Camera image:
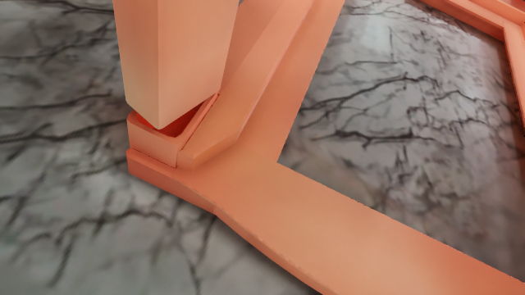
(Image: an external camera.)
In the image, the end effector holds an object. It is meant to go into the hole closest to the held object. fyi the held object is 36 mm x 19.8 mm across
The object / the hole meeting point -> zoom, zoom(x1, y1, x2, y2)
zoom(40, 0, 270, 230)
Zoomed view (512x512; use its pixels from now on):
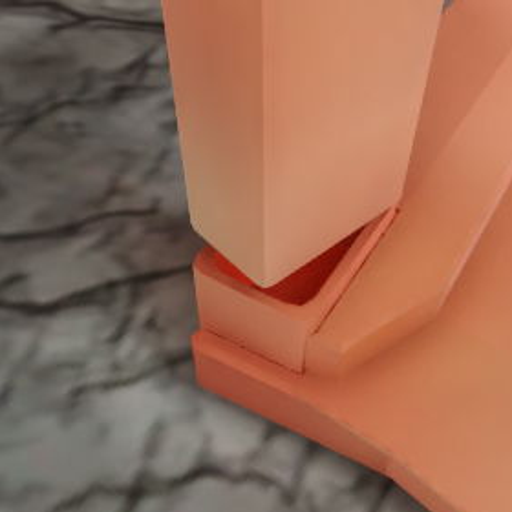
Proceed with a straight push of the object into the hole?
Not yet. Roll the object 18 degrees counterclockwise, as seen from its top. Shift the object 0.7 mm right. Then push it straight in.
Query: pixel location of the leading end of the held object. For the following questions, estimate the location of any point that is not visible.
[302, 209]
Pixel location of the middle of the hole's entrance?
[305, 224]
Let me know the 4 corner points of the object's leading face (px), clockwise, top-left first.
[186, 223], [334, 141], [404, 197], [264, 291]
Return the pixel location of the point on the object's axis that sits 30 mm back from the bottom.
[309, 79]
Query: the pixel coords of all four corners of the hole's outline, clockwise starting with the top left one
[305, 147], [392, 190], [304, 313], [201, 264]
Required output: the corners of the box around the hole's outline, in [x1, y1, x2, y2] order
[201, 147, 392, 313]
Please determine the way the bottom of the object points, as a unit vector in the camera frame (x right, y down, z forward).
[-0.26, 0.54, 0.80]
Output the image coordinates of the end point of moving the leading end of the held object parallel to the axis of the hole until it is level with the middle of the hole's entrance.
[301, 223]
